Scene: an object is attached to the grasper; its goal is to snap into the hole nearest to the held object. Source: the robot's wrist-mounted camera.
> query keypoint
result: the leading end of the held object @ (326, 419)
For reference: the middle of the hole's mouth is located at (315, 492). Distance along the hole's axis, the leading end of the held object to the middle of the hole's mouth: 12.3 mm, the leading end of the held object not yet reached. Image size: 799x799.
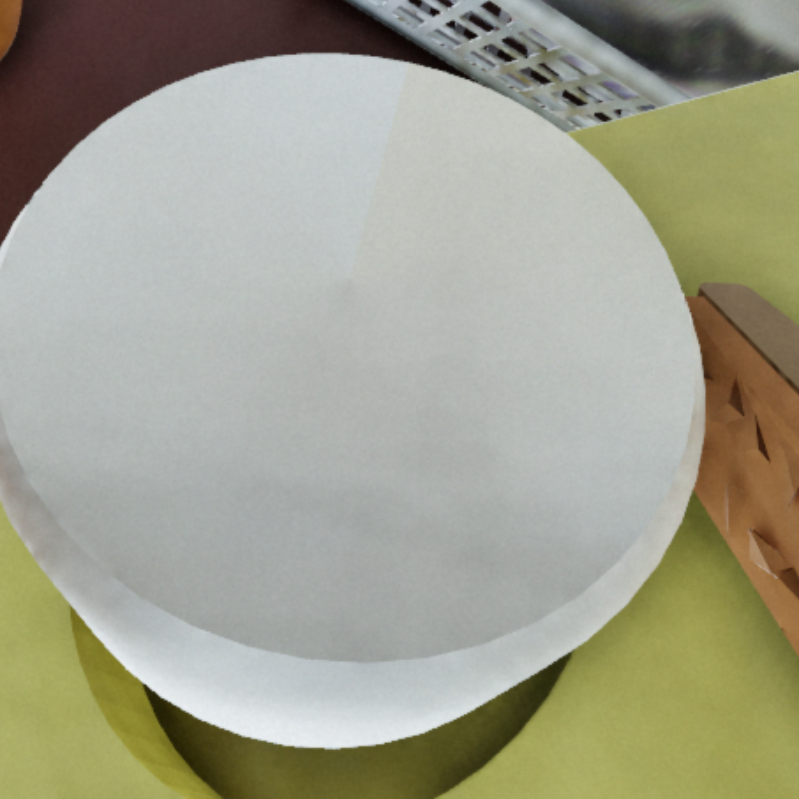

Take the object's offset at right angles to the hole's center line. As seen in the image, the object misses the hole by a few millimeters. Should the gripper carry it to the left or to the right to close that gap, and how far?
To the left, 5 mm
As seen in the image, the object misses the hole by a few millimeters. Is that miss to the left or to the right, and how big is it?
To the right, 5 mm
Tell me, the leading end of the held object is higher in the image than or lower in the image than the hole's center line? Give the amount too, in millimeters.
2 mm higher
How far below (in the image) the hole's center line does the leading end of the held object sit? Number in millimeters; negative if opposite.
-2
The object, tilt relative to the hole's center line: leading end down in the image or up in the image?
up
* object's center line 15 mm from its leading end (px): (340, 338)
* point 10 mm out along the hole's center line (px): (283, 452)
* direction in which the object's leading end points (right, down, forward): [-0.07, 0.60, 0.79]
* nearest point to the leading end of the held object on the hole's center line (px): (275, 441)
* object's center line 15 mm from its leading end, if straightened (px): (271, 333)
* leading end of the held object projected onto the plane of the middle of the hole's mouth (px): (360, 472)
